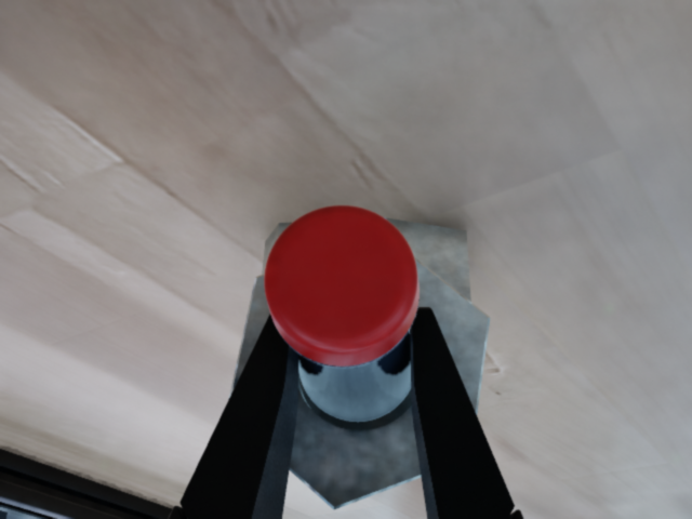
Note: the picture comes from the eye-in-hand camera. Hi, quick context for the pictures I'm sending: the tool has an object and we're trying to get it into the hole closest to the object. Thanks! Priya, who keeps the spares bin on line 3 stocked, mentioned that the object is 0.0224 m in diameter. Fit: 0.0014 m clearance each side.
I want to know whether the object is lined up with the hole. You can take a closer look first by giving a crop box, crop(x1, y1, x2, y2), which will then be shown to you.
crop(230, 240, 490, 500)
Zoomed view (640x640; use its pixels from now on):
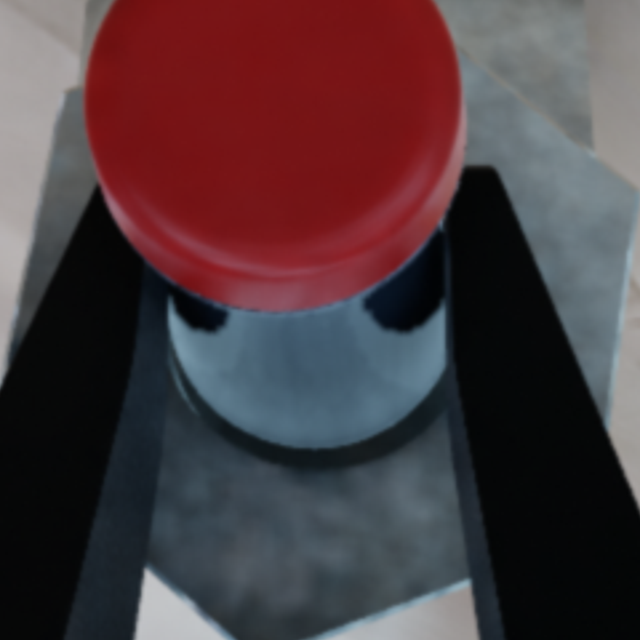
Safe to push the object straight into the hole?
Yes. It's lined up and straight, so push it straight in.
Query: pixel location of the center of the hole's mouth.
(318, 306)
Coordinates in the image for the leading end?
(314, 303)
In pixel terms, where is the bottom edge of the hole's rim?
(319, 470)
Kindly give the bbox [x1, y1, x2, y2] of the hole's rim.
[159, 150, 478, 468]
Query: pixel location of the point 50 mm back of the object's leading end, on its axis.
(283, 150)
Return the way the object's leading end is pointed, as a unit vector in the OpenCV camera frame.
[0.05, 0.29, 0.96]
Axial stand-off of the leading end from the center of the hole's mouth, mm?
Can't tell exactly when looking along the axis: probably 0 to 10 mm. A look from the side would settle it.
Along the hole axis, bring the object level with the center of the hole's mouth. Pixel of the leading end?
(314, 307)
